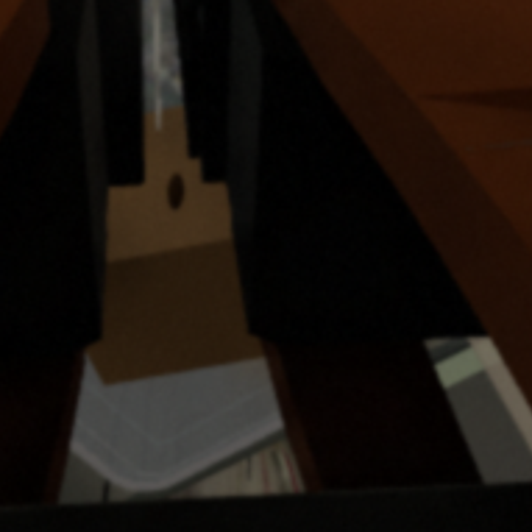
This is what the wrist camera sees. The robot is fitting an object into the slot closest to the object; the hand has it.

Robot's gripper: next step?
Tilt the object's tail end 12° left and 4° away from the camera, pivoting on its leading end. Shift the object 2 mm toward the camera. Then push it straight in.

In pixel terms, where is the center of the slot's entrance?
(175, 191)

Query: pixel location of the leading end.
(158, 132)

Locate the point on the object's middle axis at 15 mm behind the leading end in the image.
(157, 75)

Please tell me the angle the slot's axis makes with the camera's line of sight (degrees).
41

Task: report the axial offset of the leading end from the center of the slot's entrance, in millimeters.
15

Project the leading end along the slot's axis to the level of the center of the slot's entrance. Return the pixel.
(175, 182)
